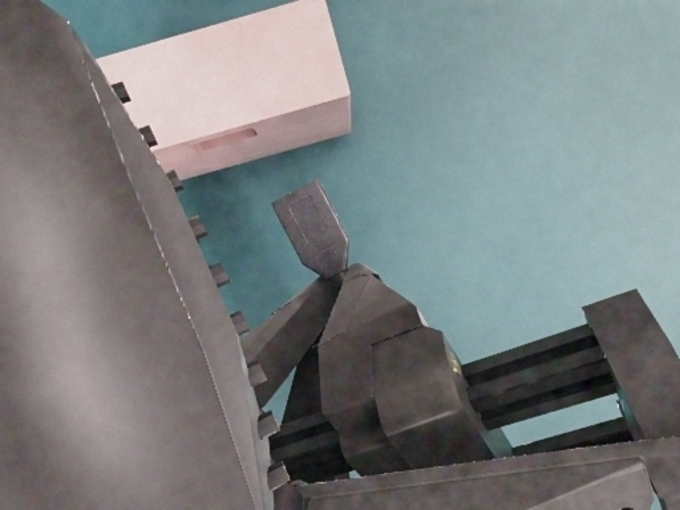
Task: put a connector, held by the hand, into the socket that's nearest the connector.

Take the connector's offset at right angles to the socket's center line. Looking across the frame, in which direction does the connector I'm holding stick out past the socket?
To the right.
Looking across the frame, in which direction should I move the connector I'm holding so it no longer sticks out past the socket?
To the left.
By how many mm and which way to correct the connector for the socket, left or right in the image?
18.1 mm left
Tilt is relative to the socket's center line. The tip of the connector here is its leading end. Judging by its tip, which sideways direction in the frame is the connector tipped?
Left
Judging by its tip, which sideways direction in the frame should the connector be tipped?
Right
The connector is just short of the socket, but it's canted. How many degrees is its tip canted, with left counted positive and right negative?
+12°
